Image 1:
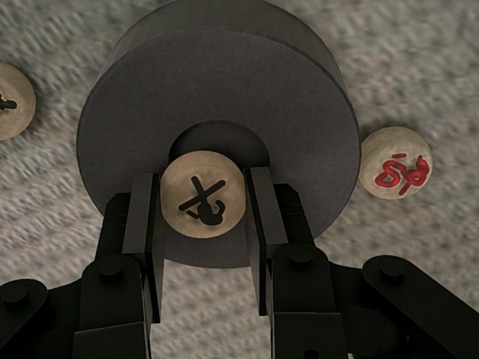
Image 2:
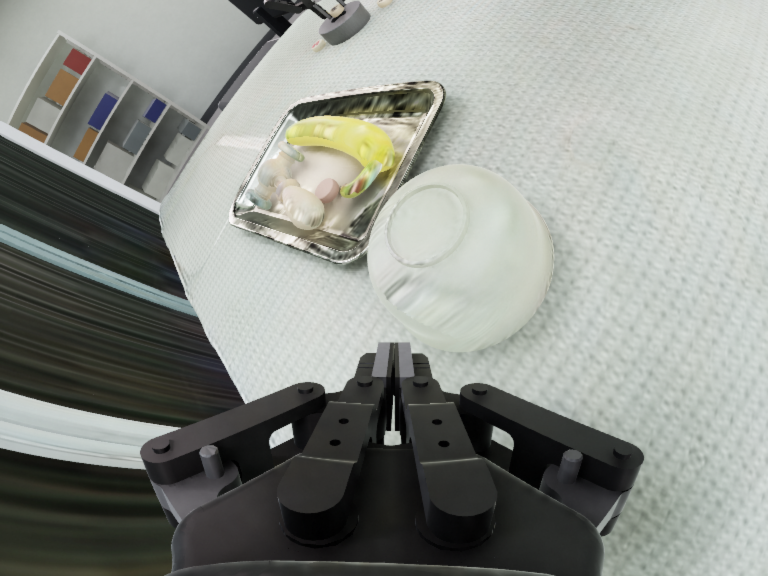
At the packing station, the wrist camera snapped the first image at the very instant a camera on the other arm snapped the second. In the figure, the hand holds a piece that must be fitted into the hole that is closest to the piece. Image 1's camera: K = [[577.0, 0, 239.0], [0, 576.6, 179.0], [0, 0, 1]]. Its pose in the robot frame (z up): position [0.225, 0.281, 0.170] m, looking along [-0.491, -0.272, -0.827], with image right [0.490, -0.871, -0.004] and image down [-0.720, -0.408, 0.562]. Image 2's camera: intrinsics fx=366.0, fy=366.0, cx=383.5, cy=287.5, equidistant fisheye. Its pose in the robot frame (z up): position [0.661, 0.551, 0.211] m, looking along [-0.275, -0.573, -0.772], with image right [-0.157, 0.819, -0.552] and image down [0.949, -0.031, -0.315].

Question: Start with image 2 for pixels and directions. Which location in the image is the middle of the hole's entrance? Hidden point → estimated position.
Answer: (338, 16)

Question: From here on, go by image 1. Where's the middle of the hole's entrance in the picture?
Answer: (219, 165)

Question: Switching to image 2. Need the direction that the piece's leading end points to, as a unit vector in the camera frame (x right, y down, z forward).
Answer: [0.61, 0.24, 0.76]

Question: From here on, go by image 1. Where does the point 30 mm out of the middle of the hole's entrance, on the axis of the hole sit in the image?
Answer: (215, 230)

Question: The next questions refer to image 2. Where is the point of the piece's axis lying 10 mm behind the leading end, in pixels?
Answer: (334, 8)

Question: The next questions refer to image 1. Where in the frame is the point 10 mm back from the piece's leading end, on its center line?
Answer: (203, 204)

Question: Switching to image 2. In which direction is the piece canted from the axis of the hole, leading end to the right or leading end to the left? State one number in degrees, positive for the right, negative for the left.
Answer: 5

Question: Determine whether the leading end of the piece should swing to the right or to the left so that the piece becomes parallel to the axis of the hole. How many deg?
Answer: left, 5°

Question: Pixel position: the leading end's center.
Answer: (338, 12)

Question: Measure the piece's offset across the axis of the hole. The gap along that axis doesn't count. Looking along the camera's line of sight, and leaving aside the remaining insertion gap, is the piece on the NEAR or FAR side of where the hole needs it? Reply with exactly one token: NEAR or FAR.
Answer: FAR

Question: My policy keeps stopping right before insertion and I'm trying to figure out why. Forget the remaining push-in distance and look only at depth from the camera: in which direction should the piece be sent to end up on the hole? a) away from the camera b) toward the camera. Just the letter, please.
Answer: b

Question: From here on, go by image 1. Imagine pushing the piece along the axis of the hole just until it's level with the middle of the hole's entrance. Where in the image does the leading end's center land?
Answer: (203, 176)

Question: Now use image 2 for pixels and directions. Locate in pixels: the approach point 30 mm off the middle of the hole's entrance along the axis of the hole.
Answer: (326, 4)

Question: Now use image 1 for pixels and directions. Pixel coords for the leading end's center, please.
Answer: (202, 184)

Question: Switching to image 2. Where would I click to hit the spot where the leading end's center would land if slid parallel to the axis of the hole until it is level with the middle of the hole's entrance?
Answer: (340, 14)

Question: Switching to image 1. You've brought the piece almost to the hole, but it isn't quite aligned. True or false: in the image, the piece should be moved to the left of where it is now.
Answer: False

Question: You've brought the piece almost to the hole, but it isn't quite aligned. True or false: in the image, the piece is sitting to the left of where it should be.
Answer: True
